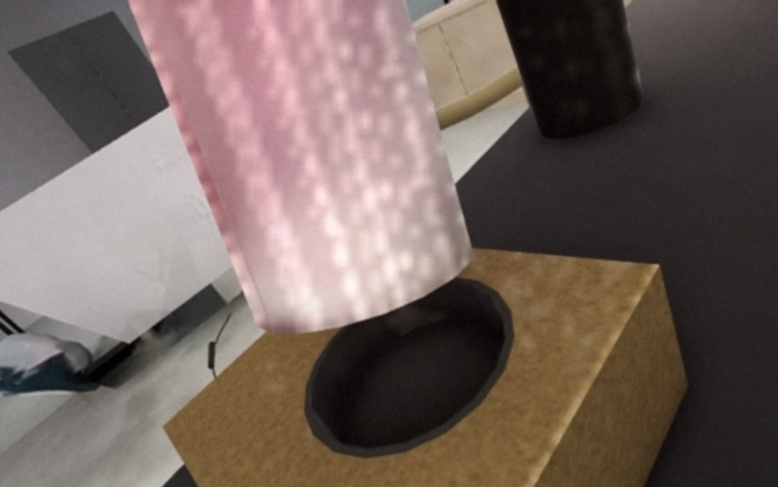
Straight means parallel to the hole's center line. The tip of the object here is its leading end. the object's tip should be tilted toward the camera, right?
no
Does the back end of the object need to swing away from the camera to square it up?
No
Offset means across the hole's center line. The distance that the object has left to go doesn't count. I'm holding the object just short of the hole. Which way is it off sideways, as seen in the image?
Right.
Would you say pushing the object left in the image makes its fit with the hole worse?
No
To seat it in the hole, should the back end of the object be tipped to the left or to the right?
left
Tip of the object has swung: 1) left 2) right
1
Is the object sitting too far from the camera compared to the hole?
Yes
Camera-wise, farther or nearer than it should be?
Farther
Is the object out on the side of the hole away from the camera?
Yes
